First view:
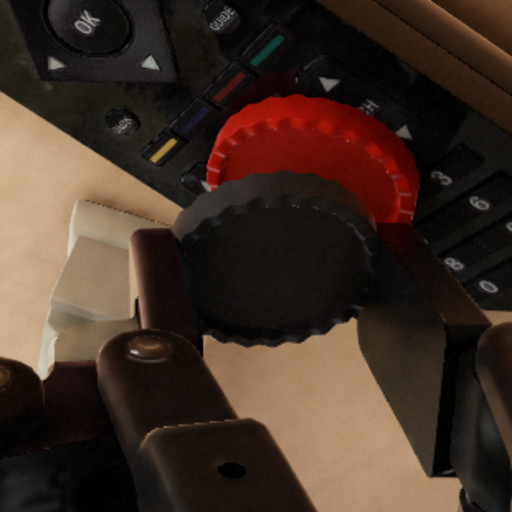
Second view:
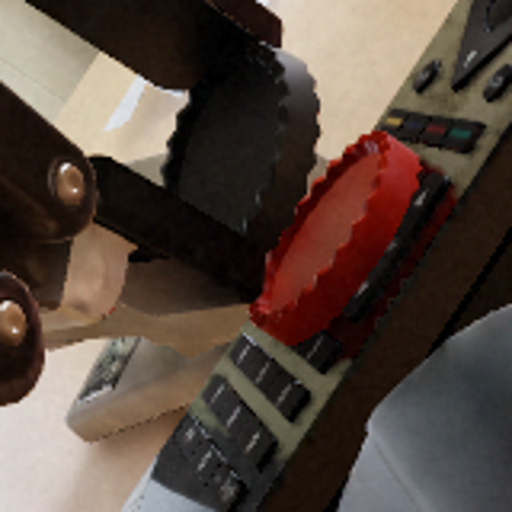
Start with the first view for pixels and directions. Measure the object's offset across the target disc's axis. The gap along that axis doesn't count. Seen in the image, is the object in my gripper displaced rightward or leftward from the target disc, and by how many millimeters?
Leftward, 3 mm
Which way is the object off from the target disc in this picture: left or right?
left
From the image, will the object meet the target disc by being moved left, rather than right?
No
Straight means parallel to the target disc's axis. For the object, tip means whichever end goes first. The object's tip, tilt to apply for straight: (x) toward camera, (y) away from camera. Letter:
x
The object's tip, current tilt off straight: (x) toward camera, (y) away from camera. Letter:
y
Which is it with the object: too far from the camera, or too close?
Too far from the camera, 1 mm.
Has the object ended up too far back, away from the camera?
Yes
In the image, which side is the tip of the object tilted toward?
Left
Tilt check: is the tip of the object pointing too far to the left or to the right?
left
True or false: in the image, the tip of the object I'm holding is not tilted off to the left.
False
